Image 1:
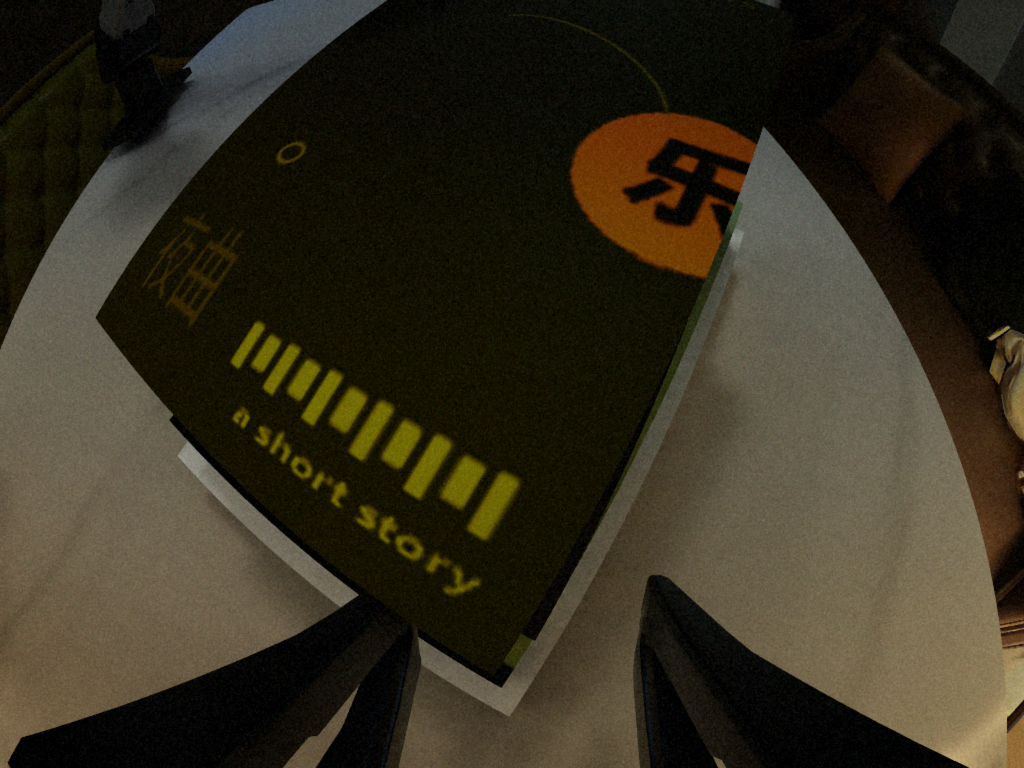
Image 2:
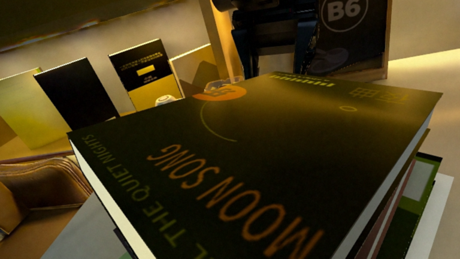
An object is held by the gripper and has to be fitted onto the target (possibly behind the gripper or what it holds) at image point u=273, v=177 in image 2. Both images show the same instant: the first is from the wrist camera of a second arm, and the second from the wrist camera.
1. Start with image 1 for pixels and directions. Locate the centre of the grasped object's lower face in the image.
x=481, y=168
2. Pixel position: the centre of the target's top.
x=490, y=229
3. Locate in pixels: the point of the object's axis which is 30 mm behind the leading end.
x=460, y=94
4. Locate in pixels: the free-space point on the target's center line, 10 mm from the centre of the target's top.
x=489, y=208
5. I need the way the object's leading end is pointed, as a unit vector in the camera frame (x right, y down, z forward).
[0.14, 0.33, 0.94]
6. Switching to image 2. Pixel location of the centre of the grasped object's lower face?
x=270, y=150
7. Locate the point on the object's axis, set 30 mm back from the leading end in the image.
x=271, y=112
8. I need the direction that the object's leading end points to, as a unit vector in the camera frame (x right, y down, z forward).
[0.05, 0.90, 0.43]
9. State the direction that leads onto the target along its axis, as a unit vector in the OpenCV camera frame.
[0.24, 0.82, 0.52]
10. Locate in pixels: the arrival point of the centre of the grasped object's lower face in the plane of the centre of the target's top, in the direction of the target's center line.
x=275, y=177
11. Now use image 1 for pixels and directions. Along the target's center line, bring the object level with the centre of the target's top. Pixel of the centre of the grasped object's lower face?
x=484, y=230
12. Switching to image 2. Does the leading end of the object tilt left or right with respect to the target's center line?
Left
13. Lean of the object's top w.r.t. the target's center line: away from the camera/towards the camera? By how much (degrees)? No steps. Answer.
Away, 7.0 degrees
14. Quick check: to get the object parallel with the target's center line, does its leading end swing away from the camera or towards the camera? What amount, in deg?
Away, 7.0 degrees
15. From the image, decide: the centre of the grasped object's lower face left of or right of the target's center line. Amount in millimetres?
Right, 2 mm
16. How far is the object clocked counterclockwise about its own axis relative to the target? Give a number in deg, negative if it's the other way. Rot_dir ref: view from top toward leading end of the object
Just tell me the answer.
-1.7
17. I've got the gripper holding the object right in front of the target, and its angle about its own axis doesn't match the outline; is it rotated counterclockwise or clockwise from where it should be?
It's rotated 1.7° clockwise from where it should be.
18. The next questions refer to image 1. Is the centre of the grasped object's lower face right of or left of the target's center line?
Left
